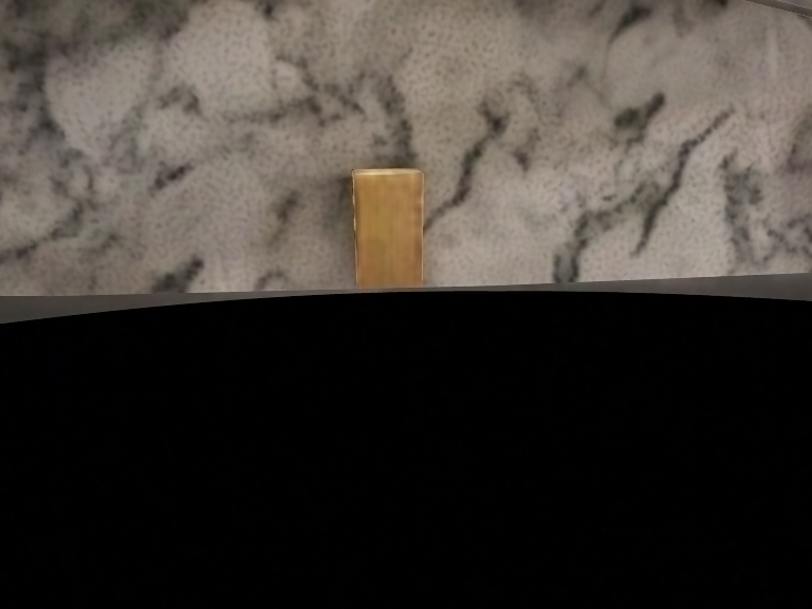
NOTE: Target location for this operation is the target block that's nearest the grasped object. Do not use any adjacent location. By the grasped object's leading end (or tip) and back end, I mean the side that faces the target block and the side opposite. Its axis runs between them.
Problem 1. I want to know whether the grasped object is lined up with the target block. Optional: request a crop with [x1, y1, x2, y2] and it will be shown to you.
[210, 70, 570, 430]
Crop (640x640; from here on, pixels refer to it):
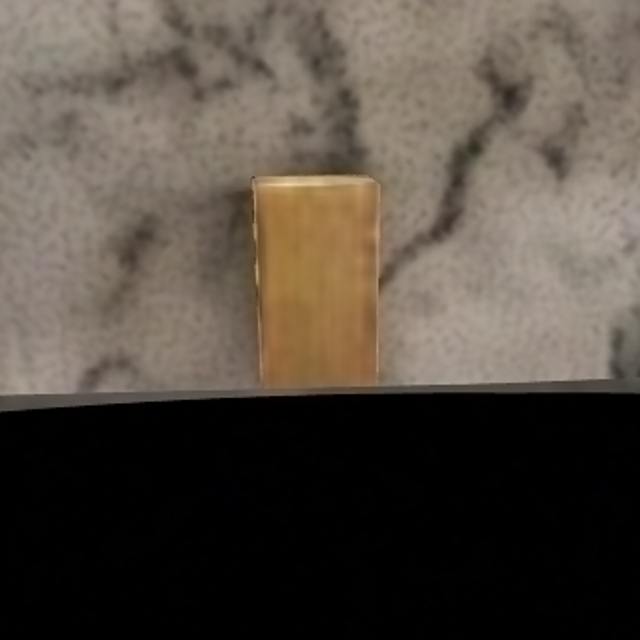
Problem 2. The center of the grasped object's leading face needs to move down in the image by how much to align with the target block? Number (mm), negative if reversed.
-2
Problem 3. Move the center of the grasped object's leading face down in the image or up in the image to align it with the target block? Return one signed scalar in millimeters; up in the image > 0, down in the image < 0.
2
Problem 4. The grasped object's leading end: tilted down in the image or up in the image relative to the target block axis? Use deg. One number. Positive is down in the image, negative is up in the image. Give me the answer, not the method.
-13
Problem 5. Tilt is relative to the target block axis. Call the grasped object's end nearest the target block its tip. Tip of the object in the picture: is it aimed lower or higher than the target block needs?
higher
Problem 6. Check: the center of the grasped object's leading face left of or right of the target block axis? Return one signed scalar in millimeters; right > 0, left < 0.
1
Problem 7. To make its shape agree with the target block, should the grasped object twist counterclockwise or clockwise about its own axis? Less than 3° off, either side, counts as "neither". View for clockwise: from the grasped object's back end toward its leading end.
neither
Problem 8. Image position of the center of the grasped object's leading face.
(313, 344)
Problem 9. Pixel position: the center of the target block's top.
(309, 333)
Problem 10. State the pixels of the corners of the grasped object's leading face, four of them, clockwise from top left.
(252, 176), (368, 174), (365, 487), (265, 494)
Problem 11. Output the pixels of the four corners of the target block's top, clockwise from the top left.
(248, 175), (356, 172), (366, 482), (264, 487)
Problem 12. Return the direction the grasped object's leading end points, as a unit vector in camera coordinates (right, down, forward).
[-0.14, -0.36, 0.92]
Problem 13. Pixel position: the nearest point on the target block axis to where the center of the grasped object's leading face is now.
(310, 335)
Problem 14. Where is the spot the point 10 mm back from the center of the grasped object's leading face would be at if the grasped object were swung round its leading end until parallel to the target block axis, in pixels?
(314, 346)
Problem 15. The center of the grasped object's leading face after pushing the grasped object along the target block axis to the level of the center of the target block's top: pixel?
(312, 341)
